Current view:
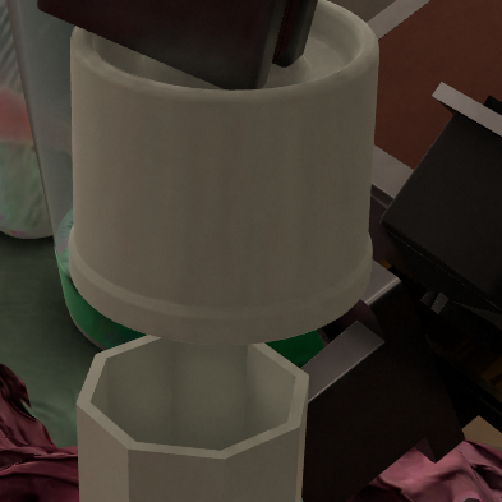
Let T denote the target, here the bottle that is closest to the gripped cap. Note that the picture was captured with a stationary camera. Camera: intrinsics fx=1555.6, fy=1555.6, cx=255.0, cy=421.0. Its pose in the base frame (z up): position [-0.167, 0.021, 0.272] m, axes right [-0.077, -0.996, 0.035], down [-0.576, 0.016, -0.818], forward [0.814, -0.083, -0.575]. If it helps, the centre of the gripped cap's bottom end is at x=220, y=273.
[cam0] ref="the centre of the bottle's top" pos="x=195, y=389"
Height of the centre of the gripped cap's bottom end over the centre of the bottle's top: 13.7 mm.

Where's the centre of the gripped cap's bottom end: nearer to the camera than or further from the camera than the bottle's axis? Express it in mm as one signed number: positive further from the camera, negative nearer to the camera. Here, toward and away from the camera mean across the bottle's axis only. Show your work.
Lower end at x=220, y=273, bottle at x=195, y=389
Gap along the axis ≈ 13.7 mm
Pushed straight on, it lands at x=217, y=383
Its miss has a component of 6.1 px further from the camera
Scale that way ≈ 5.12 px/mm
Offset = 6.1 / 5.12 = 1.2 mm
Answer: 1.2
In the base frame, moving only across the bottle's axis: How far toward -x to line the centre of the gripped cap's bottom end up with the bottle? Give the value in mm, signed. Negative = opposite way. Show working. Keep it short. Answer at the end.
Move to the right ≈ -2.4 mm, along [-0.06, -1.00, 0.00]
Move further from the camera ≈ -1.2 mm, along [1.00, -0.06, 0.00]
x: -2.4 × -0.06 + -1.2 × 1.0 = -1.1 mm
Answer: 1.1
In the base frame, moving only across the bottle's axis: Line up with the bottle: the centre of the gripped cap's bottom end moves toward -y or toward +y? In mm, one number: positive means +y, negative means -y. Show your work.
Move to the right ≈ -2.4 mm, along [-0.06, -1.00, 0.00]
Move further from the camera ≈ -1.2 mm, along [1.00, -0.06, 0.00]
y: -2.4 × -1.0 + -1.2 × -0.06 = 2.5 mm
Answer: 2.5
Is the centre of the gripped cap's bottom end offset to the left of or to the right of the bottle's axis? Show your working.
Lower end at x=220, y=273, bottle at x=195, y=389
Gap along the axis ≈ 13.7 mm
Pushed straight on, it lands at x=217, y=383
Its miss has a component of 22.3 px to the right
Scale that way ≈ 9.2 px/mm
Offset = 22.3 / 9.2 = 2.4 mm
Answer: Right
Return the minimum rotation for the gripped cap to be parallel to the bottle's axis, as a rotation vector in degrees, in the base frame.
[0, 0, 0]
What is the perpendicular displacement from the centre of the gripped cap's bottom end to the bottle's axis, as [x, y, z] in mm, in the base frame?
[-1.0, 2.5, 0.0]
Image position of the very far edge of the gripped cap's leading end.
x=220, y=204
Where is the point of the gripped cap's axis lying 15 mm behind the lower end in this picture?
x=223, y=141
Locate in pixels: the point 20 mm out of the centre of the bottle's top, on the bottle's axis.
x=197, y=224
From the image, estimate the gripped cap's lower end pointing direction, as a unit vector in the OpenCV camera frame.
[-0.03, 0.82, 0.58]
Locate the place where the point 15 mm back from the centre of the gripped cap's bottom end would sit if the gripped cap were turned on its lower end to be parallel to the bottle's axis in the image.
x=223, y=141
